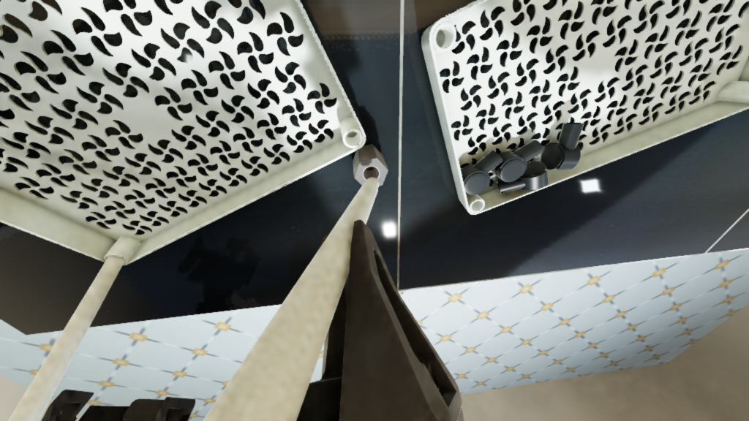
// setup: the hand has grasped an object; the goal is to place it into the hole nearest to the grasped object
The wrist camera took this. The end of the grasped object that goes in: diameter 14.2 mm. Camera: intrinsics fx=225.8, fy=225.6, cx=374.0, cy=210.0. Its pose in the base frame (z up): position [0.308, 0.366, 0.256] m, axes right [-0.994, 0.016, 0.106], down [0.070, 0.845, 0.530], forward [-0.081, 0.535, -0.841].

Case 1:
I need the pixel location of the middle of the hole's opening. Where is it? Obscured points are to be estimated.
[371, 174]

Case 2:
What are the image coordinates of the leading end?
[372, 183]

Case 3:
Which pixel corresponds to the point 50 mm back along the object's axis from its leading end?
[364, 200]

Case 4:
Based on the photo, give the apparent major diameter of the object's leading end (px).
14 px

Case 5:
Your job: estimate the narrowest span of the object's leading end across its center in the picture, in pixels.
13 px

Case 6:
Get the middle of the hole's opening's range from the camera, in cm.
22.8 cm

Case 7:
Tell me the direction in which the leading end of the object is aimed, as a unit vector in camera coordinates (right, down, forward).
[0.11, -0.35, 0.93]

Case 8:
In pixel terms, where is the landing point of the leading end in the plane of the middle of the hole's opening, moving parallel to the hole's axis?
[370, 175]

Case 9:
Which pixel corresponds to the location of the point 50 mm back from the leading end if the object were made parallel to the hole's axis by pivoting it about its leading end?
[379, 212]

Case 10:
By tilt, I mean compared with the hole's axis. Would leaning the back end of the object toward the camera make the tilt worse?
Yes

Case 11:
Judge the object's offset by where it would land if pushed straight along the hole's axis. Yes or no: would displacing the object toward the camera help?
Yes

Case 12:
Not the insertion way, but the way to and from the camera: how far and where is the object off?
1.9 mm too far from the camera

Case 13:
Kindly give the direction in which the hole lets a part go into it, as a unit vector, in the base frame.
[0.00, 0.00, -1.00]

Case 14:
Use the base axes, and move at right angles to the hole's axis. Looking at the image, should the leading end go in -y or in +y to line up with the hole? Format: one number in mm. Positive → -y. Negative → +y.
2.1

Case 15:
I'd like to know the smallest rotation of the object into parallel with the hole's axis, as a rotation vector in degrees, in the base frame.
[-12, -12, 0]

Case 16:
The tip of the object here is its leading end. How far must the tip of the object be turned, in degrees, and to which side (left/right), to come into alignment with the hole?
10 degrees, left

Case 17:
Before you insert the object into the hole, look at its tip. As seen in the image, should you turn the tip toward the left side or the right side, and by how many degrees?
The left side, 10 degrees
